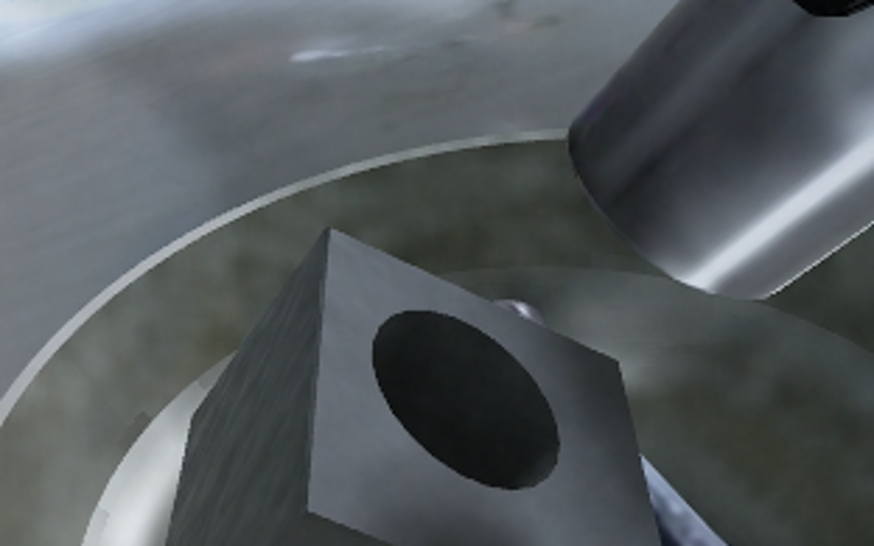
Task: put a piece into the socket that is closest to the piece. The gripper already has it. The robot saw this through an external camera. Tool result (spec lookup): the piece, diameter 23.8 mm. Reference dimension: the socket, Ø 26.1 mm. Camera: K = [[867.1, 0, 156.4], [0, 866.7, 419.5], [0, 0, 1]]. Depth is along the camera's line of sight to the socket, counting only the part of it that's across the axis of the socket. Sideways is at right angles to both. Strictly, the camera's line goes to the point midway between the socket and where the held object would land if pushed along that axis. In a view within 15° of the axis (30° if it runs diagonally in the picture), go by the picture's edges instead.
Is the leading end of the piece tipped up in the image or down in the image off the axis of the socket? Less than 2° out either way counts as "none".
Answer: none
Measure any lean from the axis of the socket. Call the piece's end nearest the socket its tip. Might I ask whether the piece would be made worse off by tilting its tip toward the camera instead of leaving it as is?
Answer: No
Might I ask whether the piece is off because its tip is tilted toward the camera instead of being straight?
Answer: No
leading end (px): [668, 205]
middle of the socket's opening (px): [467, 394]
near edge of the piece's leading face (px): [621, 248]
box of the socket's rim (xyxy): [371, 309, 560, 490]
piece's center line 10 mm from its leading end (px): [763, 120]
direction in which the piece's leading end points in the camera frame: [-0.33, 0.52, 0.79]
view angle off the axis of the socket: 55.7°
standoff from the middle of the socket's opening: 30.1 mm
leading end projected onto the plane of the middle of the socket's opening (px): [465, 391]
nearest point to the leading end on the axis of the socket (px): [671, 207]
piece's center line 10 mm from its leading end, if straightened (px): [763, 117]
